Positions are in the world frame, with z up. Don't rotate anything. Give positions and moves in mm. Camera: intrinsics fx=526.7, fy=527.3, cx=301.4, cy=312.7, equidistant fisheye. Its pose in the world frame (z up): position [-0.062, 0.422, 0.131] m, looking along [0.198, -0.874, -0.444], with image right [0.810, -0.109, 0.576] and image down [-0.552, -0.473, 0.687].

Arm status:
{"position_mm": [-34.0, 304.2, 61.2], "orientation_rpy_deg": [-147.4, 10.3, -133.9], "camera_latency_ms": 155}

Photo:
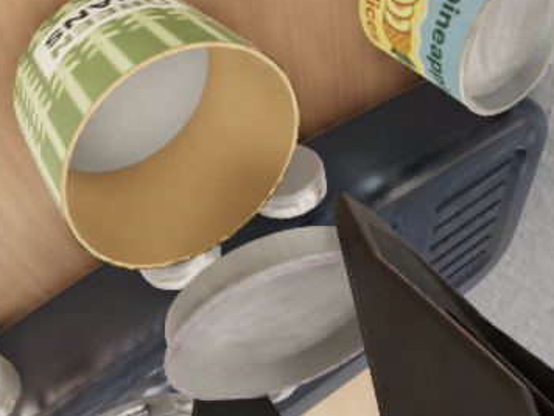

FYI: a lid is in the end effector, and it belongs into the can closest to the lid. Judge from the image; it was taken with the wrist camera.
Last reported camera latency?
155 ms

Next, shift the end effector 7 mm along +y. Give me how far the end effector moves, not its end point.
[0.0, 7.0, 0.0]

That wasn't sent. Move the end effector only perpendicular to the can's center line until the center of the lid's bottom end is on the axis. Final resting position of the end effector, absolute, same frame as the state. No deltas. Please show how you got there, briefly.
Now at [-34.0, 304.2, 61.2]
Move by [-1.6, 31.9, 0.0]
x: -34.0 - 1.6 = -35.6
y: 304.2 + 31.9 = 336.1
z: 61.2 + 0.0 = 61.2
Answer: [-35.6, 336.1, 61.2]
